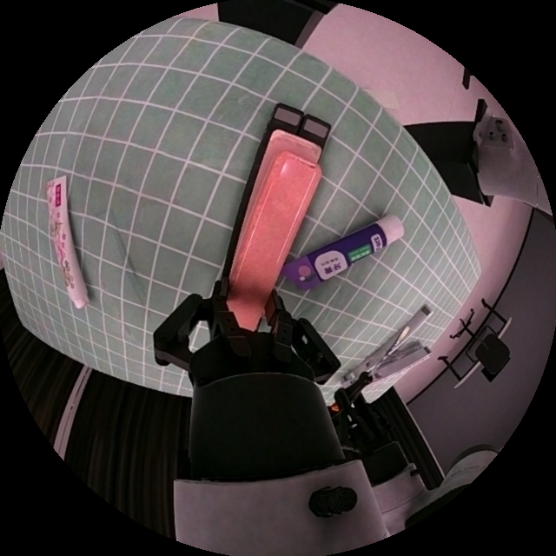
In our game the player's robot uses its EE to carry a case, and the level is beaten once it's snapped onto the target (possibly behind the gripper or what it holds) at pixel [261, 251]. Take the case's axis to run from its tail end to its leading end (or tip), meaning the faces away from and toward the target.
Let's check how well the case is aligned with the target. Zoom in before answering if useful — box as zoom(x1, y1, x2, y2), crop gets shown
zoom(130, 80, 410, 360)
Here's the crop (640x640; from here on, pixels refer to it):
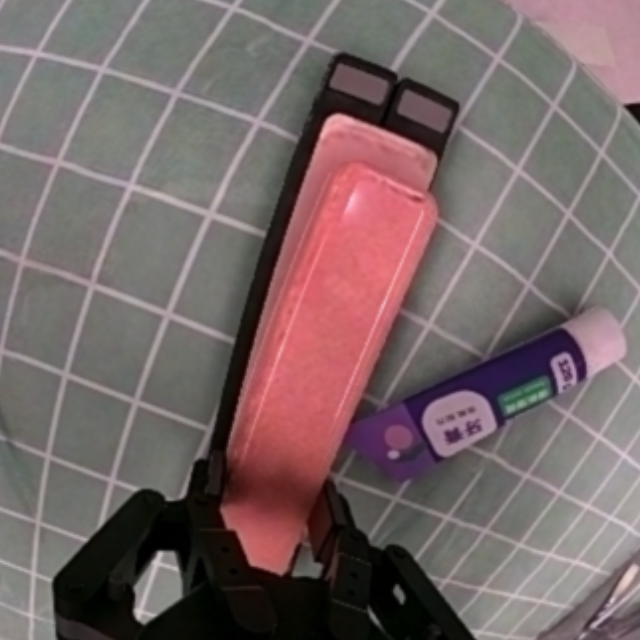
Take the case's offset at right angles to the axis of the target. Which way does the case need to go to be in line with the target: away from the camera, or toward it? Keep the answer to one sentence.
It needs to go away from the camera.
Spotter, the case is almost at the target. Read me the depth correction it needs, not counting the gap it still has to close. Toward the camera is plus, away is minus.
-2.8 mm
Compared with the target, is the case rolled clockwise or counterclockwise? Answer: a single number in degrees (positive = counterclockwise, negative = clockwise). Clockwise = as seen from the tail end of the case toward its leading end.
-4
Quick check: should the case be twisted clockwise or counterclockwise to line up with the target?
counterclockwise
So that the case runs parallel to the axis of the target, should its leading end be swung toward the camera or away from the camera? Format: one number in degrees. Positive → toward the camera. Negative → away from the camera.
2
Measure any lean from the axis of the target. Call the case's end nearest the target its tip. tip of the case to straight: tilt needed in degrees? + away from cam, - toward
-2°
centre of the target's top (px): (299, 393)
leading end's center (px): (300, 391)
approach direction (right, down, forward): [-0.18, -0.48, 0.86]
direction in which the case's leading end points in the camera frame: [-0.18, -0.46, 0.87]
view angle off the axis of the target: 22°
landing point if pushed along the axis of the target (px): (299, 387)
